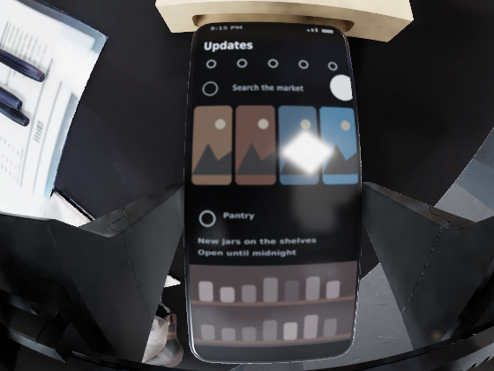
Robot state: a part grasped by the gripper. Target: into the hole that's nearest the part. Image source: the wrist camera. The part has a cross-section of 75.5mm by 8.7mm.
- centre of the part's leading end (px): (270, 24)
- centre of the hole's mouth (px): (274, 20)
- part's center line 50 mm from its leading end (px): (273, 120)
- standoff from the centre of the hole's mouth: 0.13 cm
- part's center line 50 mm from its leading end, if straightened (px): (272, 123)
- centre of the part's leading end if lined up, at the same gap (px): (274, 22)
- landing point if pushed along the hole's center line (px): (270, 22)
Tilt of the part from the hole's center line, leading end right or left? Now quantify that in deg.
left, 1°
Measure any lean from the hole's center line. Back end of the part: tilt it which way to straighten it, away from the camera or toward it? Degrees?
Away from the camera, 7°
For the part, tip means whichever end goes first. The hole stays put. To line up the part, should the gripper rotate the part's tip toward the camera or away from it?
Rotate the tip 7° toward the camera.
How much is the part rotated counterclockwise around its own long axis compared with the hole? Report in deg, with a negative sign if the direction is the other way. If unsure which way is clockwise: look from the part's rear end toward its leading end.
+1
